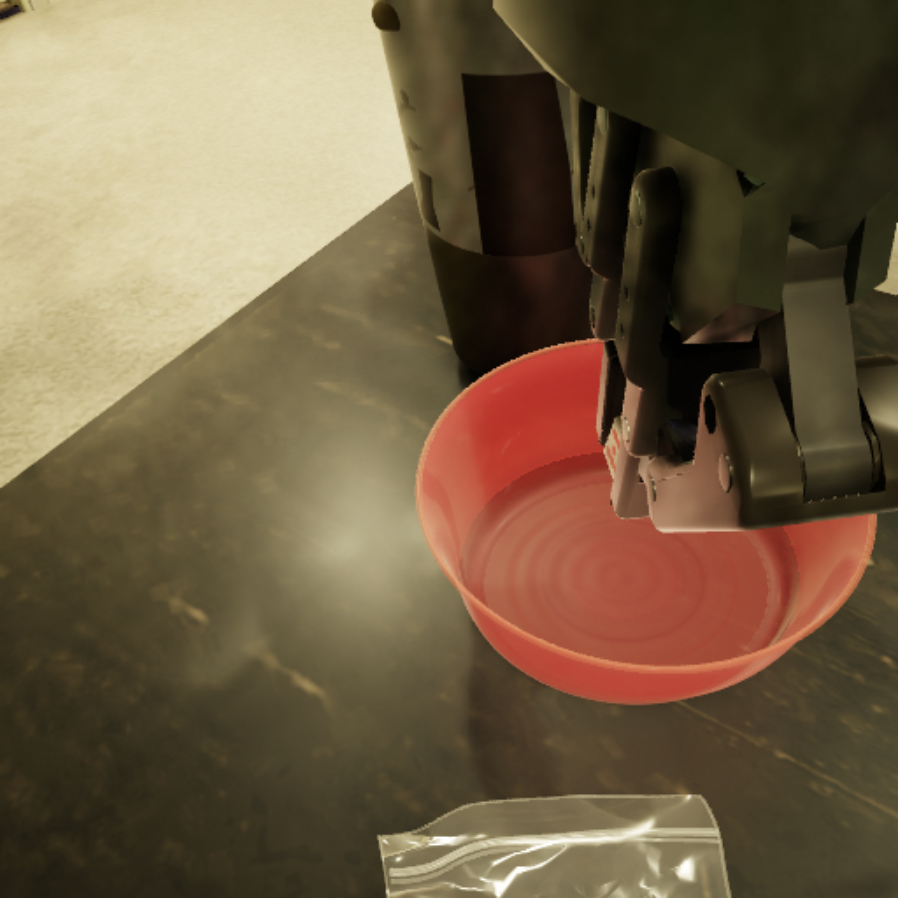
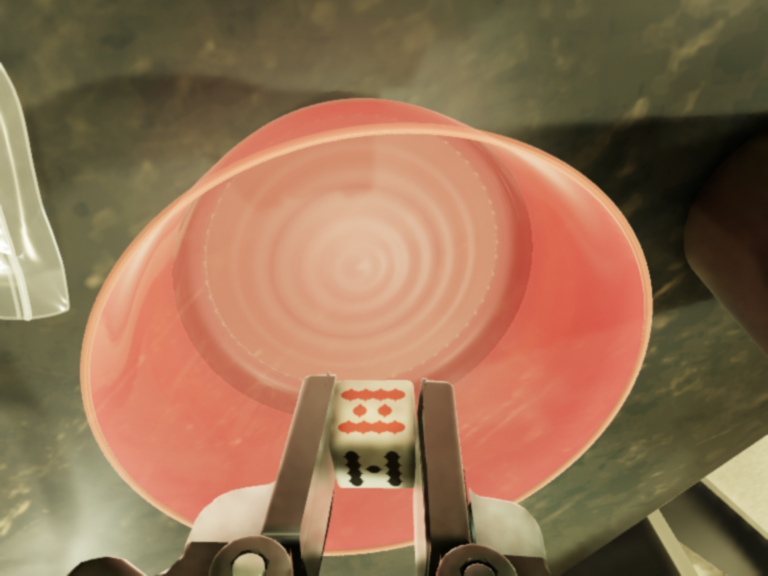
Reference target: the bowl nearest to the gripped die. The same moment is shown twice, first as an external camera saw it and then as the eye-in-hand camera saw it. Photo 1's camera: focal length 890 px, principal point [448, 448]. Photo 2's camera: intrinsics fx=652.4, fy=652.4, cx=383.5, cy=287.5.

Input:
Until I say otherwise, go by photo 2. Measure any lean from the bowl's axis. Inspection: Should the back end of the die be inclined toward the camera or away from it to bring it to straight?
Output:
The back end should be inclined 6° toward the camera.

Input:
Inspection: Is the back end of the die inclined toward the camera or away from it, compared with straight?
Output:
The back end is inclined 6° away from the camera.

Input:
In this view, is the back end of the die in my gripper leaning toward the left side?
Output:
Yes

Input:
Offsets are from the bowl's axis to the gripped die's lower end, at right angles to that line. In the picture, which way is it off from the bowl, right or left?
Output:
left
